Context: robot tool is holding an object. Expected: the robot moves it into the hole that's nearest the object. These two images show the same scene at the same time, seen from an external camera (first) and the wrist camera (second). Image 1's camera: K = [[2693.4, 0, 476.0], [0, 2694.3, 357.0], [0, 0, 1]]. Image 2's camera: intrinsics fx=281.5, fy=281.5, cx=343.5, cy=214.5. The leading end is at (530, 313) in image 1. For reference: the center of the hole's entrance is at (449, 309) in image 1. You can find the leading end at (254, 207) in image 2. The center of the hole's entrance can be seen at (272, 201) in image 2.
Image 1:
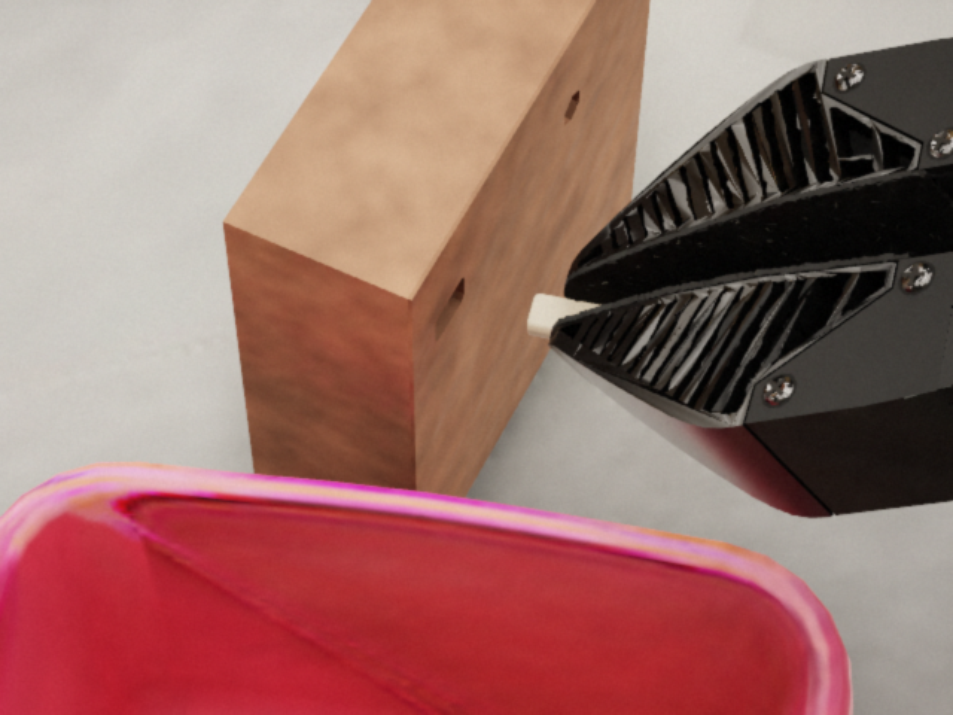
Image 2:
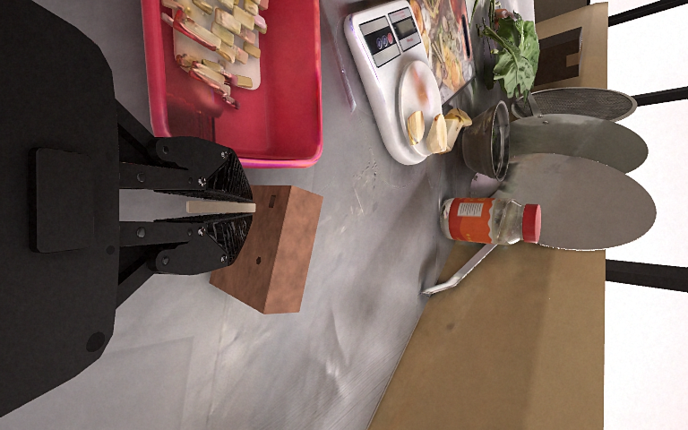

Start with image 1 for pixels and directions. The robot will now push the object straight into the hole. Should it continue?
No. Swing the object's tail end 11.4 degrees down in the image and 4.8 degrees toward the camera, pivoting on its leading end. Shift the object 0.43 cm down in the image and 0.74 cm toward the camera. Then slide it straight in.
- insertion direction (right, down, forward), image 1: [-0.90, -0.38, 0.24]
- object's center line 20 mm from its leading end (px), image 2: (228, 207)
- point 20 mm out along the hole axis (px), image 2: (248, 194)
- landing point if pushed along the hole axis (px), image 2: (266, 210)
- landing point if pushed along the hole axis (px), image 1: (471, 289)
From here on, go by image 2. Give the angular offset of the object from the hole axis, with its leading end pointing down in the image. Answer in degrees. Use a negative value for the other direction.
-12.0
